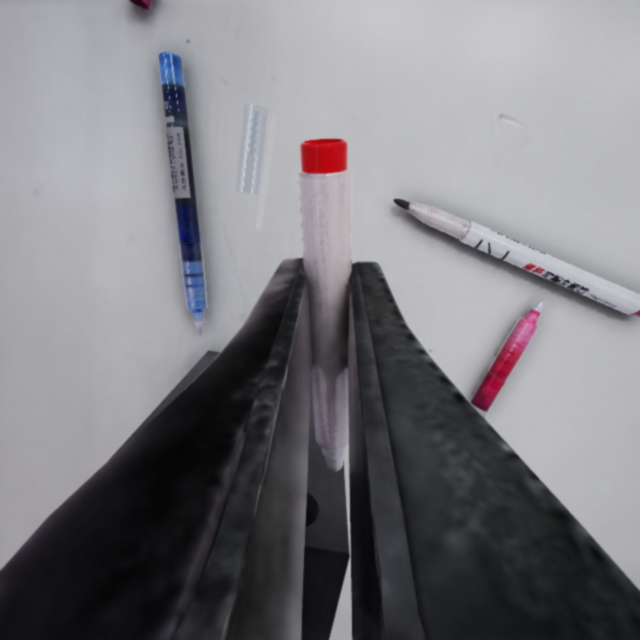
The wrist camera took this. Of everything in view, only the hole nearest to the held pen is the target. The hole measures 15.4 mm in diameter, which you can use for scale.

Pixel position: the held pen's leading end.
(334,466)
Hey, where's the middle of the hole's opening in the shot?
(291,506)
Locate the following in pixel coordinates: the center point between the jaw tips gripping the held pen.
(330,318)
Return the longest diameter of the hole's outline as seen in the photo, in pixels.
56
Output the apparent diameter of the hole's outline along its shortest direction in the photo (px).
41
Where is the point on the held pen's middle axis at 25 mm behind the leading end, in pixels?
(332,401)
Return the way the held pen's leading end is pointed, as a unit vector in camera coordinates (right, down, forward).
[0.04, 0.85, 0.52]
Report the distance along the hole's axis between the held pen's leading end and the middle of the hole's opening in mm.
11.4 mm
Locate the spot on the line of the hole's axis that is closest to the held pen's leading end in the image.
(298,471)
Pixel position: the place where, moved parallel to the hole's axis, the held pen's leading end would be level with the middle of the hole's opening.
(327,500)
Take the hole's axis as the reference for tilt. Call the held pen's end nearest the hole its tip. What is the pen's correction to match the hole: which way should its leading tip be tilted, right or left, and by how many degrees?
Left, 10 degrees
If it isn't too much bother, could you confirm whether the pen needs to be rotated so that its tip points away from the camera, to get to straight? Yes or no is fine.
No
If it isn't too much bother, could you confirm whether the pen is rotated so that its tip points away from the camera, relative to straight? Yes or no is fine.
Yes
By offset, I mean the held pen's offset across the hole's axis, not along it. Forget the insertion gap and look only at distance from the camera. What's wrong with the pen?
Too far from the camera.
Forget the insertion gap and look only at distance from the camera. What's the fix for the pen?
Move it toward the camera.
